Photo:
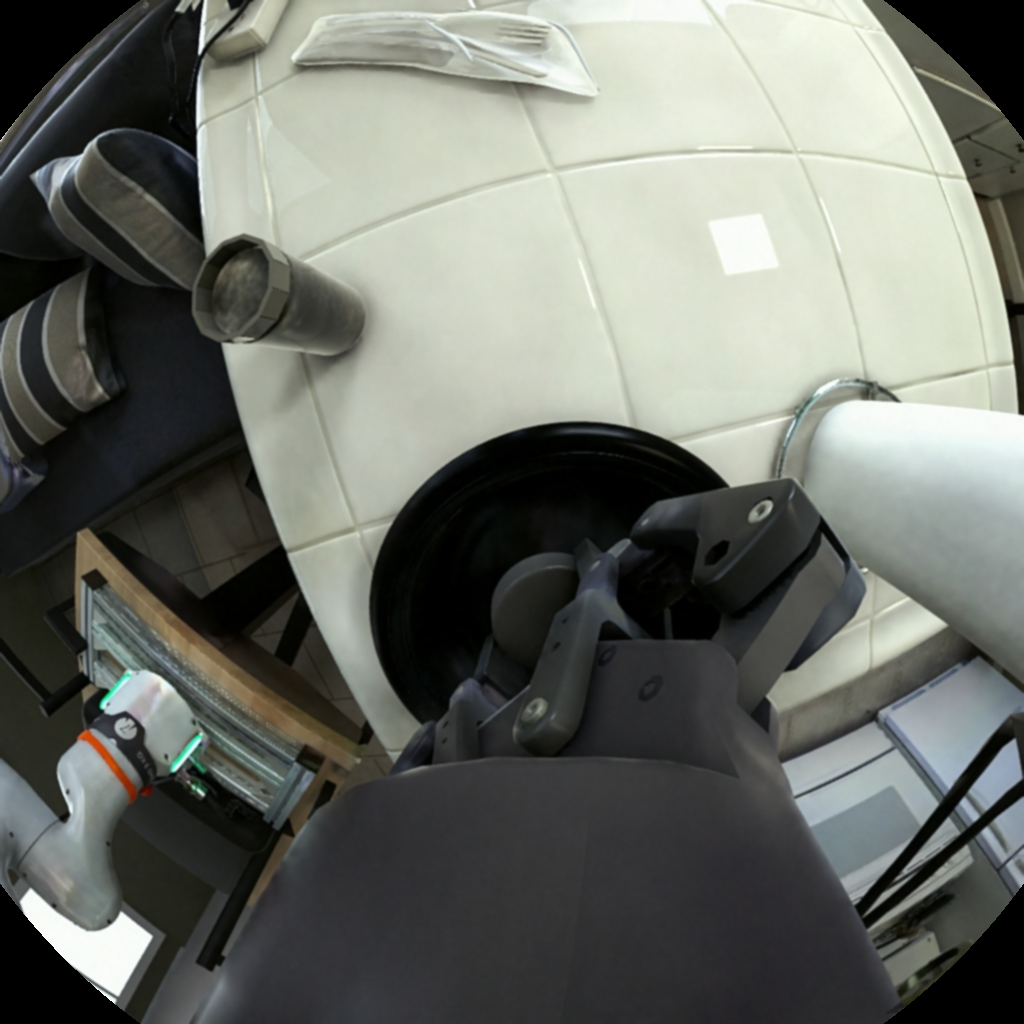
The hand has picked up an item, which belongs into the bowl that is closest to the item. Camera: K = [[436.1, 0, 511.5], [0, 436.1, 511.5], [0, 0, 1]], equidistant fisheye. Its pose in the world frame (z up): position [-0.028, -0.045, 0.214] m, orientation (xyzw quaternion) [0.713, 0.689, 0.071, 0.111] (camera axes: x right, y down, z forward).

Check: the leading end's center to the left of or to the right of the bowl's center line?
Left
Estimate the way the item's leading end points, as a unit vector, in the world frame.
[-0.02, -0.11, -0.99]
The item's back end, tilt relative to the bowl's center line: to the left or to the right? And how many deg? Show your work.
Leading end at (550, 606)
10 mm back along its center line: (554, 619)
If it were straight, that would be at (551, 618)
The difference has a component of 3.0 px to the right
At about 2.74 px/mm, that's 3.0 / 2.74 = 1.1 mm
Its back end leans asin(1.1 / 10) = 6° that way, so its leading end points to the left
Answer: 6° right
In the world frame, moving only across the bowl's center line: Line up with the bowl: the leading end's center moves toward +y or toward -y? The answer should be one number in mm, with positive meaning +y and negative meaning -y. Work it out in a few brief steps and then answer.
Move to the right ≈ 9.4 mm, along [-0.11, 0.99, 0.00]
Move further from the camera ≈ 23.7 mm, along [0.99, 0.11, 0.00]
y: 9.4 × 0.99 + 23.7 × 0.11 = 11.9 mm
Answer: +11.9
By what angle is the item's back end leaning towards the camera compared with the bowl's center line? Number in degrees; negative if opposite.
-2
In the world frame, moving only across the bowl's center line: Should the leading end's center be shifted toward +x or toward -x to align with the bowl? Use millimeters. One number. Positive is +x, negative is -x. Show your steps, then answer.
Move to the right ≈ 9.4 mm, along [-0.11, 0.99, 0.00]
Move further from the camera ≈ 23.7 mm, along [0.99, 0.11, 0.00]
x: 9.4 × -0.11 + 23.7 × 0.99 = 22.4 mm
Answer: +22.4
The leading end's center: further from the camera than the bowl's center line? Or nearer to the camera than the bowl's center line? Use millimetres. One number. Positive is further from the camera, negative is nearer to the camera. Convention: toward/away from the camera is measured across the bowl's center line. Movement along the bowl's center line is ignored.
-23.7
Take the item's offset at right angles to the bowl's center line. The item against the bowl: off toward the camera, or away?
toward the camera
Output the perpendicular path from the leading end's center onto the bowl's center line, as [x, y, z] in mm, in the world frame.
[22.5, 12.0, 0.0]
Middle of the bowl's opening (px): (578, 645)
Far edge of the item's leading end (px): (556, 653)
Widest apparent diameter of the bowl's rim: 352 px
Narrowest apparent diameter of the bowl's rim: 303 px
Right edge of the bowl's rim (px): (748, 615)
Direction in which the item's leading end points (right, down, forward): [-0.06, -0.27, 0.96]
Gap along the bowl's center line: 6.8 mm
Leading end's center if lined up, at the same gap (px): (579, 653)
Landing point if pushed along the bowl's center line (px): (549, 598)
